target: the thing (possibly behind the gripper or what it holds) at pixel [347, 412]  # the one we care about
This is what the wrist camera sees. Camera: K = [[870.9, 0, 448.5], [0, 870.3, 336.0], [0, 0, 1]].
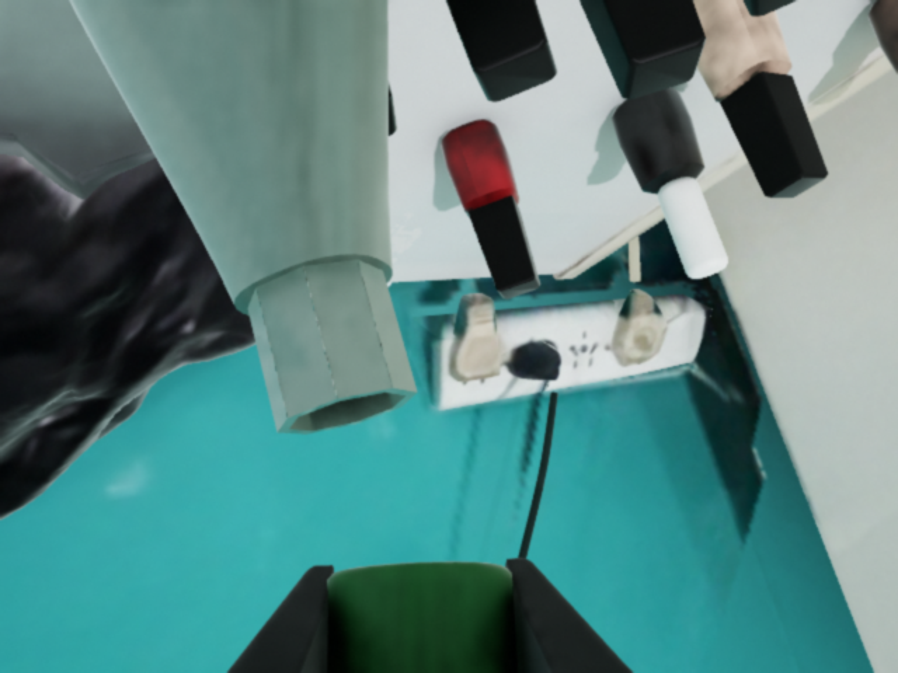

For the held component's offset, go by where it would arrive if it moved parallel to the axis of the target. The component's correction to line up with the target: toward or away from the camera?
Toward
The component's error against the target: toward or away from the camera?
Away
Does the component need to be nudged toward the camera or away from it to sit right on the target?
Toward it
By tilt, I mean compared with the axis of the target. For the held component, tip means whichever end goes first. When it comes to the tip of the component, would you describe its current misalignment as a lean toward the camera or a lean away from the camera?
Away
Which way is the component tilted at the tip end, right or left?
Right
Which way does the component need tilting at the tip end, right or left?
Left
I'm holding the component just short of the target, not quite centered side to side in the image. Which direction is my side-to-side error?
Rightward.
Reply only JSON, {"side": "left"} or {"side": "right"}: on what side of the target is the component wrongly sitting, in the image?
{"side": "right"}
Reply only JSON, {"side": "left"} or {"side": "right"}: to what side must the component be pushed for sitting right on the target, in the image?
{"side": "left"}
